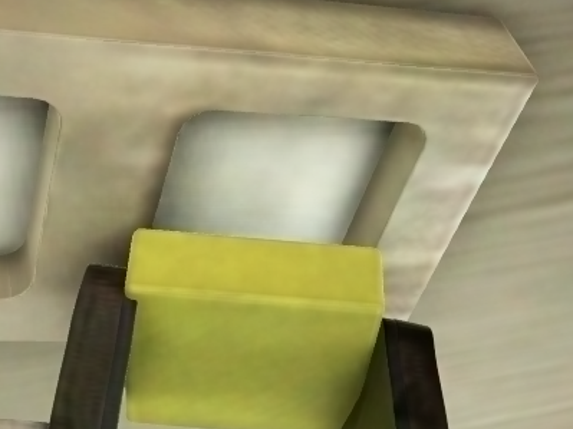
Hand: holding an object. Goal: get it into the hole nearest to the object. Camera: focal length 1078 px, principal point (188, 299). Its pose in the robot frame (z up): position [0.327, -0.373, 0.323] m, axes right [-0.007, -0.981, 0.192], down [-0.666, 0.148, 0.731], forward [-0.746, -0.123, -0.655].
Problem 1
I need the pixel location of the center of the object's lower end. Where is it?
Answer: (248, 308)

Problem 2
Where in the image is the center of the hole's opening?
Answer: (276, 217)

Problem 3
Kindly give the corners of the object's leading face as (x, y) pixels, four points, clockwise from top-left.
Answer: (133, 223), (382, 244), (347, 381), (133, 363)

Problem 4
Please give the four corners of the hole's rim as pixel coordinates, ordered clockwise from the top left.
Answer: (185, 107), (436, 124), (348, 305), (131, 302)

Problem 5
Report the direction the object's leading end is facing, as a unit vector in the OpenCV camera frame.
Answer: [0.08, -0.76, 0.65]

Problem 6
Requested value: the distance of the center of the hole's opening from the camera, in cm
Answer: 15.4 cm

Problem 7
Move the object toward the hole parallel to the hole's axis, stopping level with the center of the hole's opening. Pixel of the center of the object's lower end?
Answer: (229, 246)

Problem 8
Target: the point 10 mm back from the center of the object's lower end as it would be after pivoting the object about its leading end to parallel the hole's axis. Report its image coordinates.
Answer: (265, 364)

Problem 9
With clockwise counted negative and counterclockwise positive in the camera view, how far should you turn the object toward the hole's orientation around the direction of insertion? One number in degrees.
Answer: -11°

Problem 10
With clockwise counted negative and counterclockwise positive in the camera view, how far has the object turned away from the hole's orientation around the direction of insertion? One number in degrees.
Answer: +11°

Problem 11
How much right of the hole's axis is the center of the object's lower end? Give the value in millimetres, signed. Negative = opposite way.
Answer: -7.8

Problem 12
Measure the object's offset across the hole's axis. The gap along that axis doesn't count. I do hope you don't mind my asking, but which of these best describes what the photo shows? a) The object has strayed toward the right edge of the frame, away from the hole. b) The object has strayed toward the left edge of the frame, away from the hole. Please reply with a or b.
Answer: b

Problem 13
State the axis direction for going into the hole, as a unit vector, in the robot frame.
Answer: [0.00, 0.00, -1.00]

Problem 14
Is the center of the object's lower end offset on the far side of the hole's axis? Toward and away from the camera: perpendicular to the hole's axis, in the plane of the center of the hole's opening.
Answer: Yes

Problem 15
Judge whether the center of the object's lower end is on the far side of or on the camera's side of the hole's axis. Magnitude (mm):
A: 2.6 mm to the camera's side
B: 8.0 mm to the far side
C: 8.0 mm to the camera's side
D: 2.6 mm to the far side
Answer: D

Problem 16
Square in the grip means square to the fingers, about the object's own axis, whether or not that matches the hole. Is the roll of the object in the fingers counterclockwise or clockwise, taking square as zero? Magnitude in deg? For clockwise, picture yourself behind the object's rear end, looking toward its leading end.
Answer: Counterclockwise, 8°

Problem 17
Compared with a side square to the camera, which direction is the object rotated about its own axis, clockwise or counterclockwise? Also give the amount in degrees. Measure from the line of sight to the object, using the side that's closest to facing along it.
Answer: Clockwise, 3°

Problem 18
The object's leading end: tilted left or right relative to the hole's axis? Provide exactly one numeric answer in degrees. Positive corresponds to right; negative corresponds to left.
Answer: 15

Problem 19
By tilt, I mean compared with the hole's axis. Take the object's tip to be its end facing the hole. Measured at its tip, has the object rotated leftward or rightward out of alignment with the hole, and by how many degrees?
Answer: Rightward, 15°

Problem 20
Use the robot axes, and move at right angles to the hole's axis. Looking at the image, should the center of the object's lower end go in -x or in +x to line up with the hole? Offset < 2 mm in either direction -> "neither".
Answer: +x

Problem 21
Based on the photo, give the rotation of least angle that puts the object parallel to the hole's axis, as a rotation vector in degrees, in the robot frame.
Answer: [15, 1, 0]
